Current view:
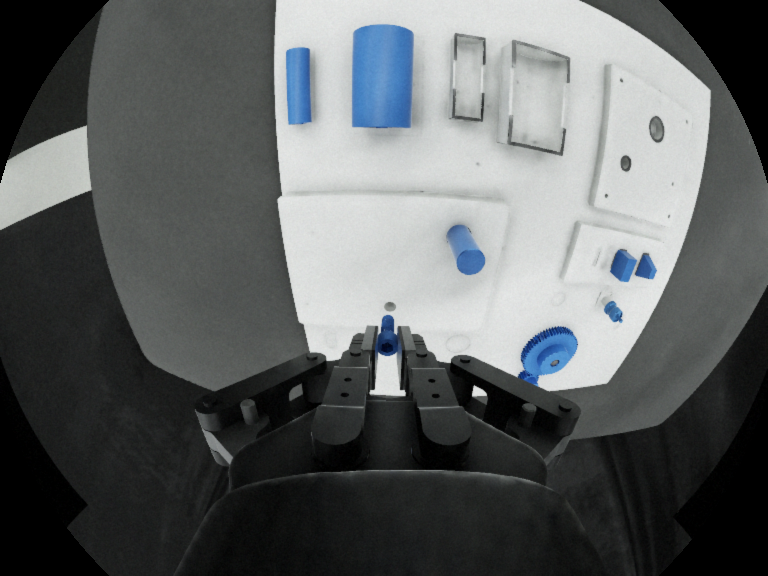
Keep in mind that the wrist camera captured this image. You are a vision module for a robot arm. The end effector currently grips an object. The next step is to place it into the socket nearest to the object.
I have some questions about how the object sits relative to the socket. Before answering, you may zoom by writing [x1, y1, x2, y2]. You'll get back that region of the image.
[330, 260, 430, 360]
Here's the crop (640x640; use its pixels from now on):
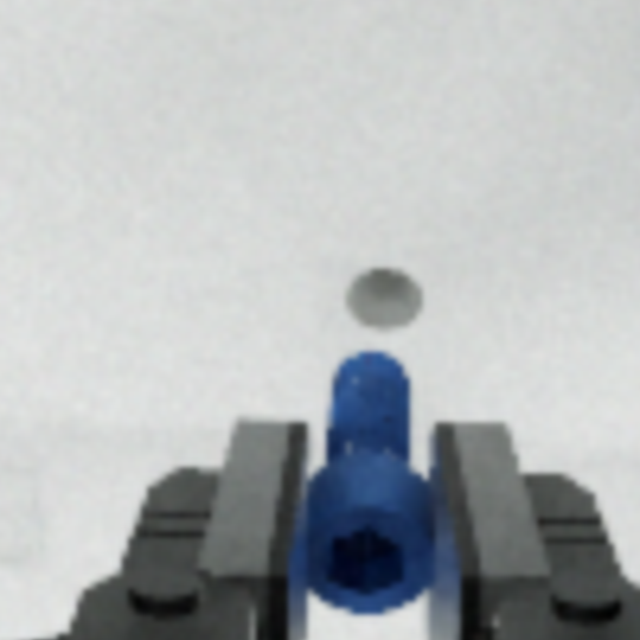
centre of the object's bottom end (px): (371,384)
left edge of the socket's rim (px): (346,297)
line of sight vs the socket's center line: 37 degrees
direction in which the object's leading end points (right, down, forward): [0.03, -0.45, 0.89]
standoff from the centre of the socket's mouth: 26 mm
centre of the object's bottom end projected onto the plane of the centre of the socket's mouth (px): (382,236)
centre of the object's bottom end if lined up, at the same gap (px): (373,451)
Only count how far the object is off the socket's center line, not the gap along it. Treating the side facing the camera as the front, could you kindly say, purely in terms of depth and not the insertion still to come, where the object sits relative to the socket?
In front of it
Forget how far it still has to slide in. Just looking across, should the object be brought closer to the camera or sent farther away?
farther away
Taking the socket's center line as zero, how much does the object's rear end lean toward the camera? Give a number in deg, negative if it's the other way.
6
